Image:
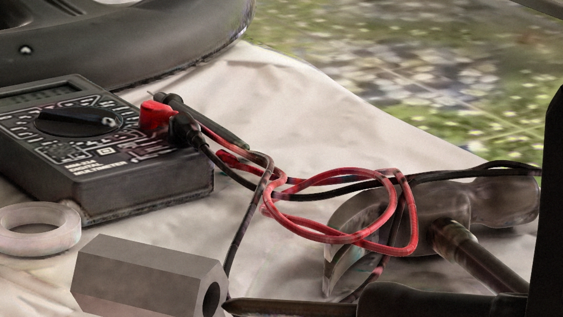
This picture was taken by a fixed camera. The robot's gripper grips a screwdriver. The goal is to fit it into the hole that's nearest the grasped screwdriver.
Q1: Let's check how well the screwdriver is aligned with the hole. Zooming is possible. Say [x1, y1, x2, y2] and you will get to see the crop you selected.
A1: [160, 177, 300, 317]
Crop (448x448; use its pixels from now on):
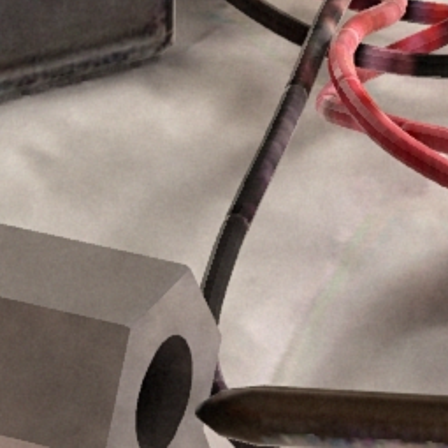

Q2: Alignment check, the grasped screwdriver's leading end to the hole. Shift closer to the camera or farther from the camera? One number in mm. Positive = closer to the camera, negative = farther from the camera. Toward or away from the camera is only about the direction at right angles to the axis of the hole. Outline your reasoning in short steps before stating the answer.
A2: Leading end at (198, 410), hole at (164, 396)
Gap along the axis ≈ 1.6 mm
Pushed straight in, it lands at (184, 407)
Its miss has a component of 22.4 px farther from the camera
Scale that way ≈ 4.02 px/mm
Offset = 22.4 / 4.02 = 5.6 mm
So: 5.6

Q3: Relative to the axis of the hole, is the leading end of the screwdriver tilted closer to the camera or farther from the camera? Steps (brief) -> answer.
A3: If it were straight, the screwdriver would be seen about 67° from end-on
It's seen about 61° from end-on
Its rear end leans 67 - 61 = 6° closer to the camera, so its leading end points farther from the camera
So: farther

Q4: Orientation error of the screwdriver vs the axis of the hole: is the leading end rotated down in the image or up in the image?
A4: down
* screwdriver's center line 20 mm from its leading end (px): (375, 424)
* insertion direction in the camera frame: [-0.91, -0.17, 0.38]
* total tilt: 9 degrees
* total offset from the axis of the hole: 5.6 mm
